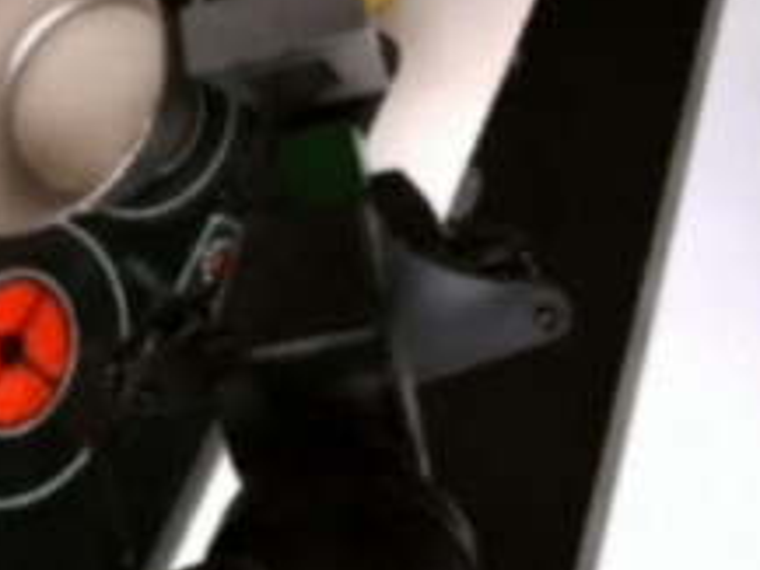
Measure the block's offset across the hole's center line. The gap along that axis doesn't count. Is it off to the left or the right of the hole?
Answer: right
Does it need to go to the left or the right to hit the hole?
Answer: left
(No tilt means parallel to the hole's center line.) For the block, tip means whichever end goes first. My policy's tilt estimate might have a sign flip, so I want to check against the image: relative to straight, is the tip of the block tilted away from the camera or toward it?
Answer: The tip is tilted away from the camera.
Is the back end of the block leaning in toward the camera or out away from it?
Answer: toward
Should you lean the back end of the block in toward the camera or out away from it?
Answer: away
